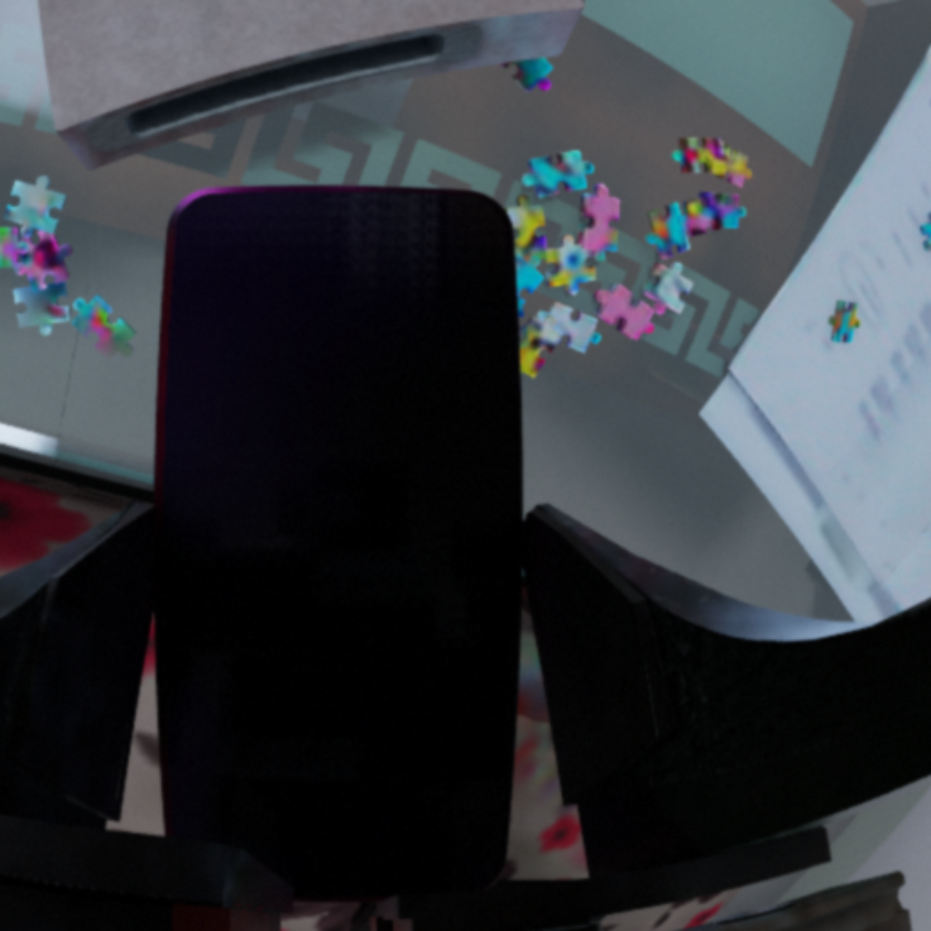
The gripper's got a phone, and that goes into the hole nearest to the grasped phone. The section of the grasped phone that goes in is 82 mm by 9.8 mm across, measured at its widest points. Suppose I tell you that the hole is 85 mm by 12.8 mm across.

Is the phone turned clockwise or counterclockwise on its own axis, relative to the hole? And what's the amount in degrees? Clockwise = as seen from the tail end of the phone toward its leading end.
clockwise, 1.2 degrees
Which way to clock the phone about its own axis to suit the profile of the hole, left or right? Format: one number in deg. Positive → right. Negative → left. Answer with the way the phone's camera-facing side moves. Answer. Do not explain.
-1.2
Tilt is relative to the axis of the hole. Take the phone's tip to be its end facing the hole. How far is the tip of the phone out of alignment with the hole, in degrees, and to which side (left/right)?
16.5 degrees, right
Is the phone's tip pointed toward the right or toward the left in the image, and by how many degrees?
Toward the right, 16.5°
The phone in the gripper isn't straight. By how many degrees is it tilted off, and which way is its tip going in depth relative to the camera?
3.6°, tip away from the camera
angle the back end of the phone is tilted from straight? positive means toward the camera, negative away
+3.6°
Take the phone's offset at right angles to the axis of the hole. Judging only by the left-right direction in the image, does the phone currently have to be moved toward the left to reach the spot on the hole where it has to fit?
Yes
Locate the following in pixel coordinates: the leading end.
[341, 189]
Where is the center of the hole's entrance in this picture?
[287, 79]
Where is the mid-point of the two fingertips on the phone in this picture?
[338, 500]
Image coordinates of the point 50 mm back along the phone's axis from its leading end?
[339, 392]
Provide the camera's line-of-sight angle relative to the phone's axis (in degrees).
63.2 degrees
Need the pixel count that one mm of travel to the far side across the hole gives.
2.1
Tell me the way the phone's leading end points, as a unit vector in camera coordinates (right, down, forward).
[0.01, -1.00, 0.04]
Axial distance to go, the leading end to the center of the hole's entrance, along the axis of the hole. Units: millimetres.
35.5 mm
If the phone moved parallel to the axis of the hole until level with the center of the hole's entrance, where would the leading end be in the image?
[302, 75]
